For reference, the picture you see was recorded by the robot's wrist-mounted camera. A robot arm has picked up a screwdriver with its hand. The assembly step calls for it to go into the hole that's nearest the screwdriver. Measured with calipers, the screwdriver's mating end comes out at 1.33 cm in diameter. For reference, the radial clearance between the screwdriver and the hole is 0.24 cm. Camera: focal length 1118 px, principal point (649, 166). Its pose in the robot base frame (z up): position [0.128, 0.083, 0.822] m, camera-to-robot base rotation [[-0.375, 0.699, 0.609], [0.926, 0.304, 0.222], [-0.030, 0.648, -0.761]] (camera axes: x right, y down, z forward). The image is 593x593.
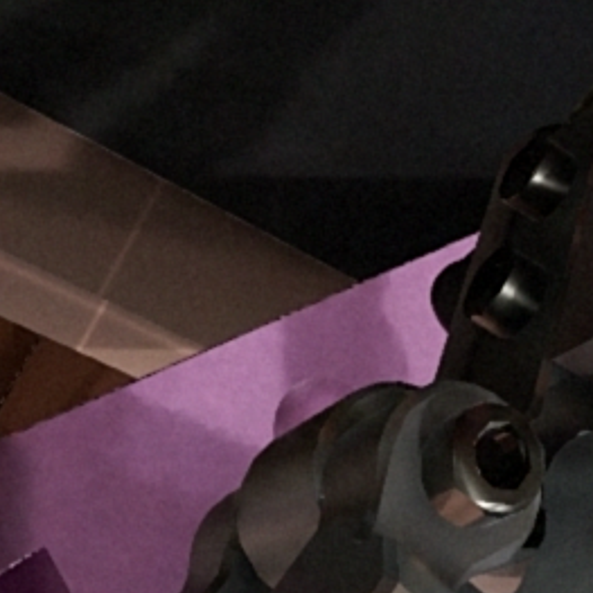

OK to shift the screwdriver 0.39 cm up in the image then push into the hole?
Not yet. That move goes the wrong way. Swing the screwdriver's back end 16 deg down in the image and 11 deg toward the camera, pivoting on its leading end. Shift the screwdriver 0.39 cm down in the image. Then guide it straight in.
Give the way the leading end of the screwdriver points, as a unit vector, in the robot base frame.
[0.89, -0.33, 0.32]
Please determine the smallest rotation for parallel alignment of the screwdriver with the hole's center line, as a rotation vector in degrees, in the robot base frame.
[9, 16, -7]
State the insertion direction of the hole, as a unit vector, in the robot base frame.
[0.89, -0.46, 0.00]
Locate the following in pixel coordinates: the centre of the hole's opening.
(335, 444)
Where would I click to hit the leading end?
(466, 328)
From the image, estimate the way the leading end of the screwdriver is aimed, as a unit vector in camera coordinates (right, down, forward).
[-0.65, 0.73, 0.23]
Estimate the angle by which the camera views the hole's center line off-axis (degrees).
44 deg
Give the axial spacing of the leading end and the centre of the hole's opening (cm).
2.72 cm
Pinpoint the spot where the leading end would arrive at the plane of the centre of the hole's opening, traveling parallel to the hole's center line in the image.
(316, 419)
